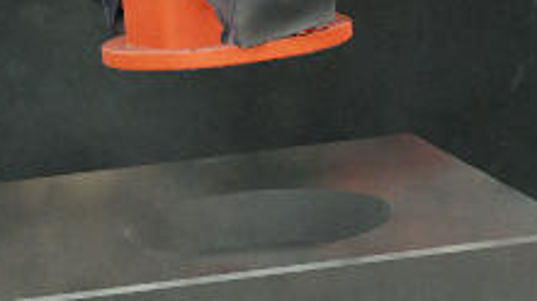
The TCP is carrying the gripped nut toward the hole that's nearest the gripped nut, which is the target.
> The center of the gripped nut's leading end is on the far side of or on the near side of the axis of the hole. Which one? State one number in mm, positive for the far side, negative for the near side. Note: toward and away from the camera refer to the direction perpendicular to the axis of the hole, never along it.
-1.4
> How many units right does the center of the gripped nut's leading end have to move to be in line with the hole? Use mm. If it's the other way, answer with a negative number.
+2.0
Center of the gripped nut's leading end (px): (226, 50)
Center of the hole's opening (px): (257, 219)
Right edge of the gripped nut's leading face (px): (351, 36)
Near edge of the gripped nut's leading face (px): (227, 68)
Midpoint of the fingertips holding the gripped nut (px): (196, 40)
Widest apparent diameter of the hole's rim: 268 px
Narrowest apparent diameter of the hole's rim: 63 px
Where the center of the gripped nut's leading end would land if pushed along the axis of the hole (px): (243, 222)
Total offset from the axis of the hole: 2.4 mm
